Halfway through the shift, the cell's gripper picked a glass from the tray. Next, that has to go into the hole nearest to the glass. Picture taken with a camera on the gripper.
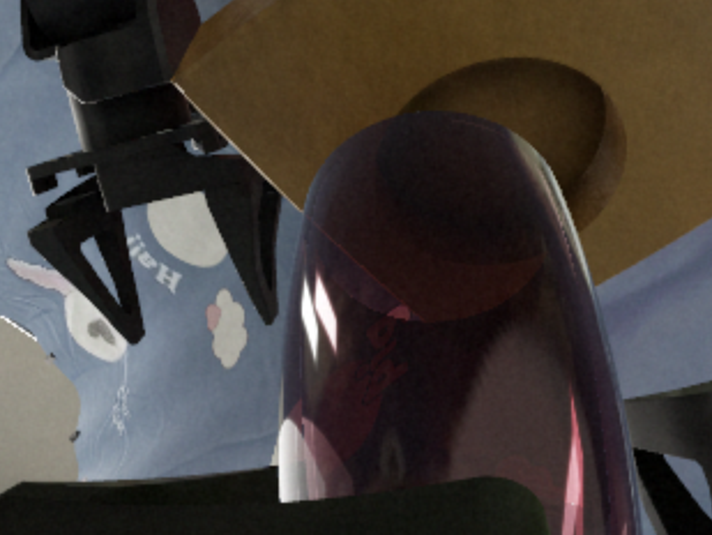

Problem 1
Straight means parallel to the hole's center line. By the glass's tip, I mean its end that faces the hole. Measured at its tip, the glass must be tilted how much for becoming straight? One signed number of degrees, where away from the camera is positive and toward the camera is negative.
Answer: -9°
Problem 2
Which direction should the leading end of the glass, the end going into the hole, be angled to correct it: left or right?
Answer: left
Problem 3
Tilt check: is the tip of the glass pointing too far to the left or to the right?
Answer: right
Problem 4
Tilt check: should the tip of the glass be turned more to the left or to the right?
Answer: left
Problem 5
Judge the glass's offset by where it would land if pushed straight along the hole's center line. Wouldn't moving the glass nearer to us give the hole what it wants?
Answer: Yes
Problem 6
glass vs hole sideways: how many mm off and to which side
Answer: 24.0 mm, left
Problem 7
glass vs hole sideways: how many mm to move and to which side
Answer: 24.0 mm, right
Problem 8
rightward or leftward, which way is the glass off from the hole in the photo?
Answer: leftward
